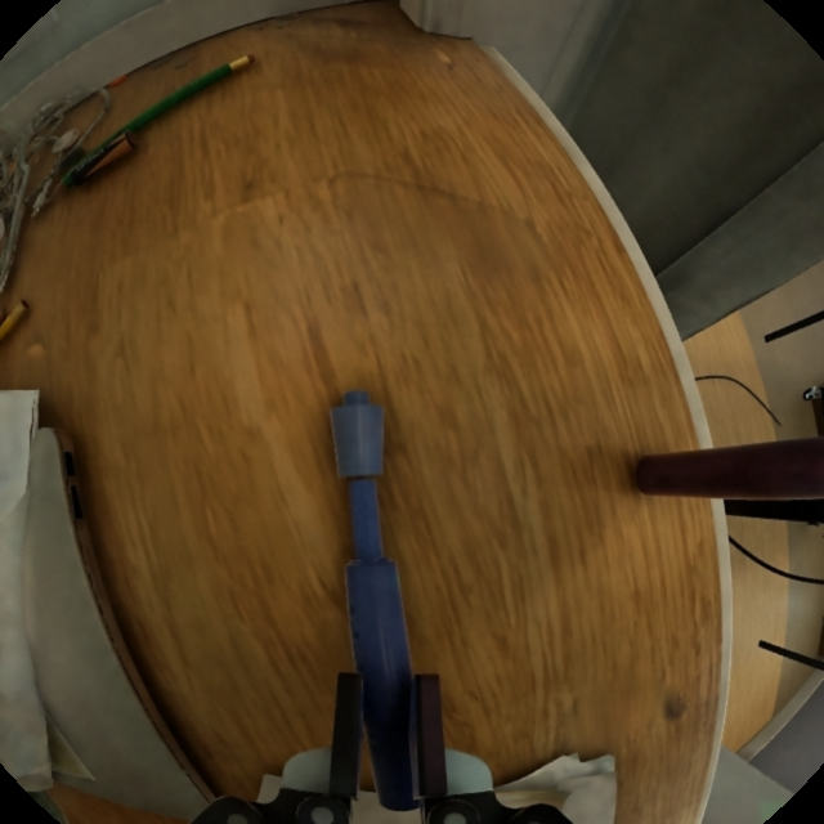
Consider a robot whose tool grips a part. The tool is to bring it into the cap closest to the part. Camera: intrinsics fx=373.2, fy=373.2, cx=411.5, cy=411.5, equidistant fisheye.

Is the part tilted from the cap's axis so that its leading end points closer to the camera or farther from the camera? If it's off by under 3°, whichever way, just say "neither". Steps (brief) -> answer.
Leading end at (362,482)
50 mm back along its center line: (378,633)
If it were straight, that would be at (375,624)
The difference has a component of 12.1 px closer to the camera
At about 1.21 px/mm, that's 12.1 / 1.21 = 10.0 mm
Its rear end leans asin(10.0 / 50) = 12° that way, so its leading end points farther from the camera
So: Farther
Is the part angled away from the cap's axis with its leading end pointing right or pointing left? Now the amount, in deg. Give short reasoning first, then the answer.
Leading end at (362,482)
50 mm back along its center line: (378,633)
If it were straight, that would be at (375,624)
The difference has a component of 2.4 px right
At about 3.05 px/mm, that's 2.4 / 3.05 = 0.8 mm
Its rear end leans asin(0.8 / 50) = 1° that way, so its leading end points left
So: 1° left
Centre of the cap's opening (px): (360,475)
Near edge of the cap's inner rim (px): (360,475)
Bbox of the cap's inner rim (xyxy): [341, 474, 380, 476]
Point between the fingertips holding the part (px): (388,685)
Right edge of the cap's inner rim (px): (380,474)
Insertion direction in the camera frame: [-0.07, -0.99, 0.14]
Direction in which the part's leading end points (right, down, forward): [-0.11, -0.94, 0.34]
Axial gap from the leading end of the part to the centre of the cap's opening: 2.1 mm
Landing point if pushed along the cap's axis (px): (361,475)
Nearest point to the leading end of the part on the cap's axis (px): (361,481)
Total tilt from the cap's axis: 12°
